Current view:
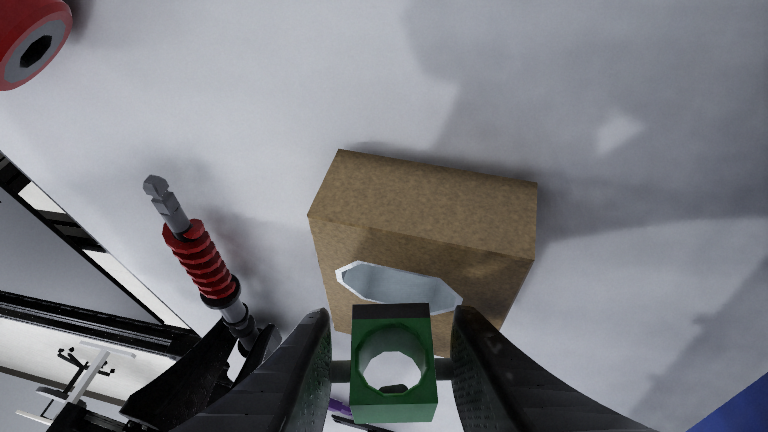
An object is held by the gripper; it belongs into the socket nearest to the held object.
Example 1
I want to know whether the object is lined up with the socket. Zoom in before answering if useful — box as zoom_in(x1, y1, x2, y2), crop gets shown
zoom_in(300, 222, 510, 432)
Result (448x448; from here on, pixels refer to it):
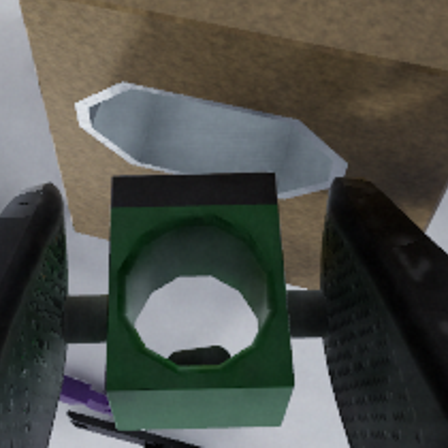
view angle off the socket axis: 62°
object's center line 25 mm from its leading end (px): (199, 389)

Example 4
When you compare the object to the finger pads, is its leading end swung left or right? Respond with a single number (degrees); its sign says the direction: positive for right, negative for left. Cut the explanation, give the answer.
0

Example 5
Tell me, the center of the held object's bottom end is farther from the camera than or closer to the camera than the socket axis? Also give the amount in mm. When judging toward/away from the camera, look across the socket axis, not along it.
closer, 0.3 mm

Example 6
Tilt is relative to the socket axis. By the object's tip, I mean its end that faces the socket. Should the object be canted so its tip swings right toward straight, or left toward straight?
Right

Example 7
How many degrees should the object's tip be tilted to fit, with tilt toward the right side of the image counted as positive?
15°
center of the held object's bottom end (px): (193, 203)
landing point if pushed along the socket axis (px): (209, 143)
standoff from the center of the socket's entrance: 10.0 mm
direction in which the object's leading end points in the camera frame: [-0.02, -0.78, 0.62]
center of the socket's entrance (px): (207, 143)
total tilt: 16°
